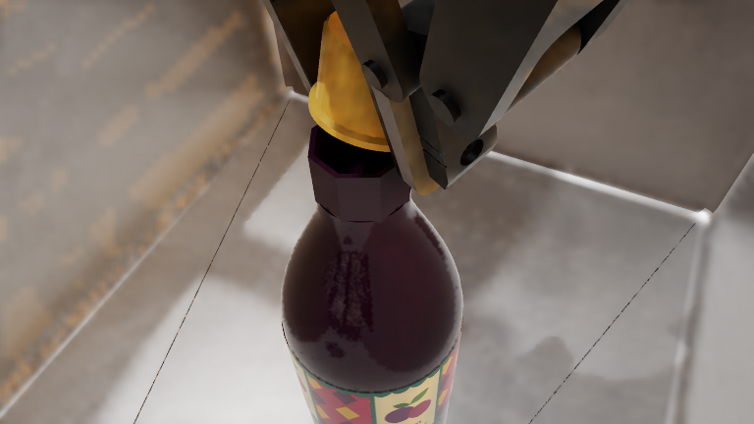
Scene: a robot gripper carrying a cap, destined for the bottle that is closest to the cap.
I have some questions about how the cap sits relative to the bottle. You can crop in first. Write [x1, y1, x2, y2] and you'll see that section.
[230, 10, 460, 240]
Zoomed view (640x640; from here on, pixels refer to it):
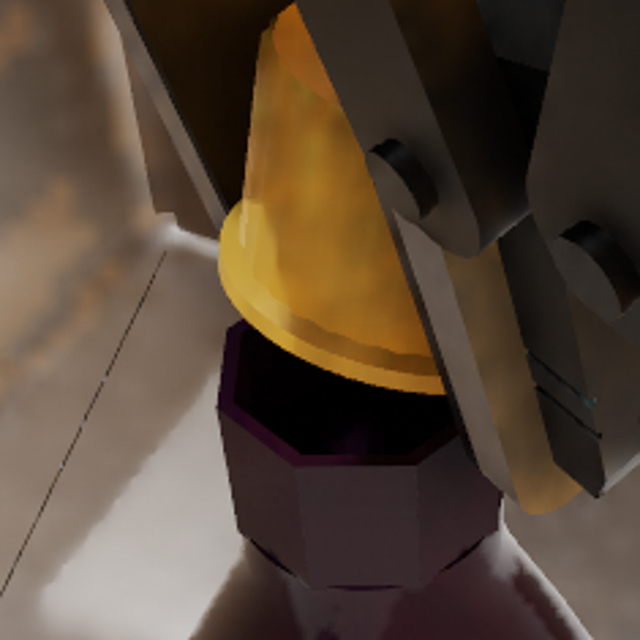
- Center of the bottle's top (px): (359, 365)
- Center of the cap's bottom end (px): (410, 279)
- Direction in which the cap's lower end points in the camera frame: [-0.16, 0.74, 0.66]
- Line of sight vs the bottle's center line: 47°
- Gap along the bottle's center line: 6.4 mm
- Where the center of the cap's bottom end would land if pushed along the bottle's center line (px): (413, 335)
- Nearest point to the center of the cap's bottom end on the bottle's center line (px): (355, 309)
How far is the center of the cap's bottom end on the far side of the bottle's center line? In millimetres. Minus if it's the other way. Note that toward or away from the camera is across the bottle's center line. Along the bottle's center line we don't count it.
3.4
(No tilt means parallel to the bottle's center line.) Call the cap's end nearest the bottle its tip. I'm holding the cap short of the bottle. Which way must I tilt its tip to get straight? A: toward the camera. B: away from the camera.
B
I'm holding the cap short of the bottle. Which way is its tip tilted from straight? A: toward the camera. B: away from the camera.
A
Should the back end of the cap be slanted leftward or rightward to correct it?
It should be slanted leftward.
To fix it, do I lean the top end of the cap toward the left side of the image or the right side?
Left side
